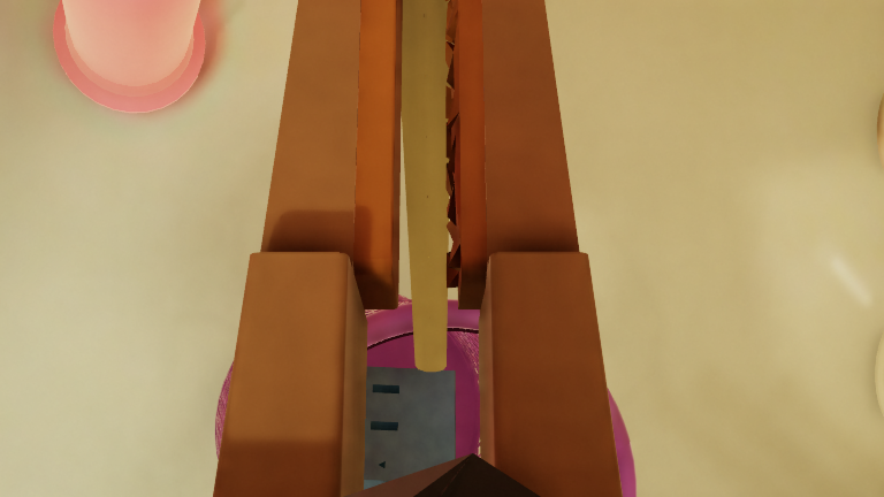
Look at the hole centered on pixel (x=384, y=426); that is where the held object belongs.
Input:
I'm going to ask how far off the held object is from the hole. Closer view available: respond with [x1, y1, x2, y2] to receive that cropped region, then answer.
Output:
[270, 187, 580, 497]
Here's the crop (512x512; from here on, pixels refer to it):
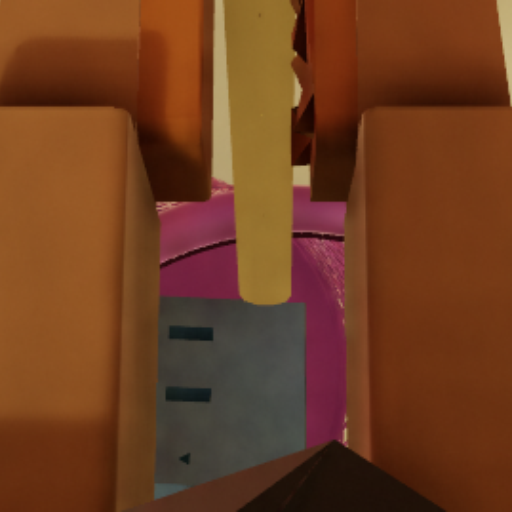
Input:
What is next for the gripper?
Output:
Tilt the held object's back end 5° to the right and 4° away from the viewer, pivoting on its leading end. Move the held object 8.0 mm to the left and 10.6 mm away from the viewer. Then push it straight in.
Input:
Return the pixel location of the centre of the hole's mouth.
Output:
[188, 394]
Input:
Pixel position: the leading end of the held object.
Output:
[265, 299]
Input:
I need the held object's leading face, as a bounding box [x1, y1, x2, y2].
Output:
[243, 293, 287, 305]
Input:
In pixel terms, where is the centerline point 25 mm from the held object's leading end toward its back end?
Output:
[263, 196]
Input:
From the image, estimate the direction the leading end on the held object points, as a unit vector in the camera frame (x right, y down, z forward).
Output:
[0.00, 0.52, 0.86]
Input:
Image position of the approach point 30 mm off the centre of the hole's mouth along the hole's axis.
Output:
[198, 300]
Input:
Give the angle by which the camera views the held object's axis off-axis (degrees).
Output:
24
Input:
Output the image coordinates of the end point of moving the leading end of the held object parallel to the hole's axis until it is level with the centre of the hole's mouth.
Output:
[233, 471]
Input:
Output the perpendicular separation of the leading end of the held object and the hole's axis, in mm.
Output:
13.2
